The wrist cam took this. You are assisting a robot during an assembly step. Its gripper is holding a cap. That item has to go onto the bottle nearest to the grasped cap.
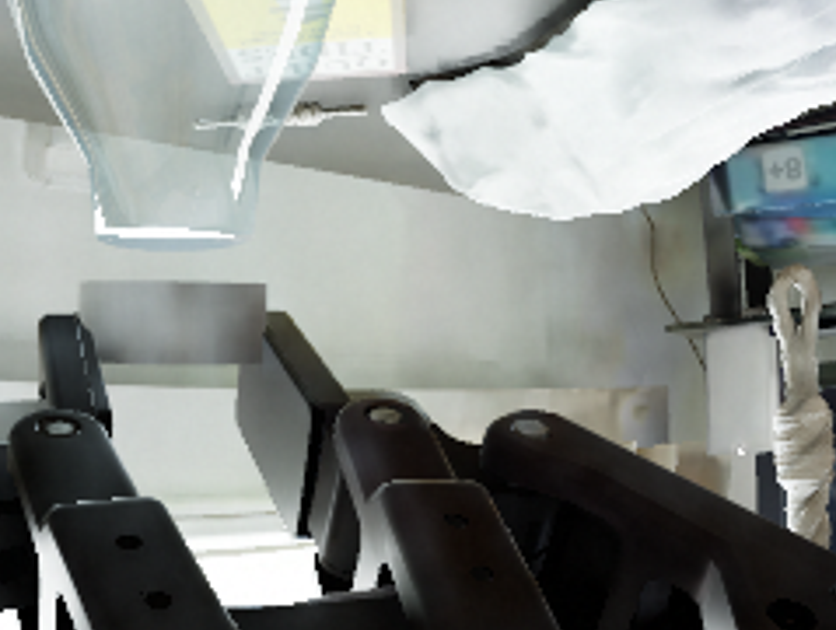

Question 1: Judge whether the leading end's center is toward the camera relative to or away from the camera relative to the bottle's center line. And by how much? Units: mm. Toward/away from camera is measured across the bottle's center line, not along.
Hard to tell from this view: somewhere between 8.0 mm toward and 5.0 mm away. I'd look again from closer, or from another side.

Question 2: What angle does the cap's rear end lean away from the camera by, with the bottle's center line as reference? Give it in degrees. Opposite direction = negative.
7

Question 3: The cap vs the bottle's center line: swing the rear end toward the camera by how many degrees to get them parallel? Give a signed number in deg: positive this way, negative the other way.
7

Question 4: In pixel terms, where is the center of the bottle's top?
(175, 237)

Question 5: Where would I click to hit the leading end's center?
(173, 283)

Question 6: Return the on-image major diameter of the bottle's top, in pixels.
160 px

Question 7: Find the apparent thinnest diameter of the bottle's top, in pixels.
30 px

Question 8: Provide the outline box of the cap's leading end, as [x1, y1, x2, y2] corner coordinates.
[79, 281, 267, 285]

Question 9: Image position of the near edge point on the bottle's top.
(175, 221)

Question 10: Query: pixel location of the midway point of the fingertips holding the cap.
(162, 364)

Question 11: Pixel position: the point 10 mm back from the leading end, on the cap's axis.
(171, 347)

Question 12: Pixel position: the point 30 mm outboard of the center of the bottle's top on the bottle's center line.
(173, 430)

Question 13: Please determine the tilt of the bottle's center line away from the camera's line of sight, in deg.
79 deg

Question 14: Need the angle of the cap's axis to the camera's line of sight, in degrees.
89 deg

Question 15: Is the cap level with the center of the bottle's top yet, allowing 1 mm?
No

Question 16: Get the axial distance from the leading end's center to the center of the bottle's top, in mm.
7.1 mm

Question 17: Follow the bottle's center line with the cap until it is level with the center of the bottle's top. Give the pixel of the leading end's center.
(172, 238)

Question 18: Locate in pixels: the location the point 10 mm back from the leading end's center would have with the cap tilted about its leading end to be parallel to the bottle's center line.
(172, 347)
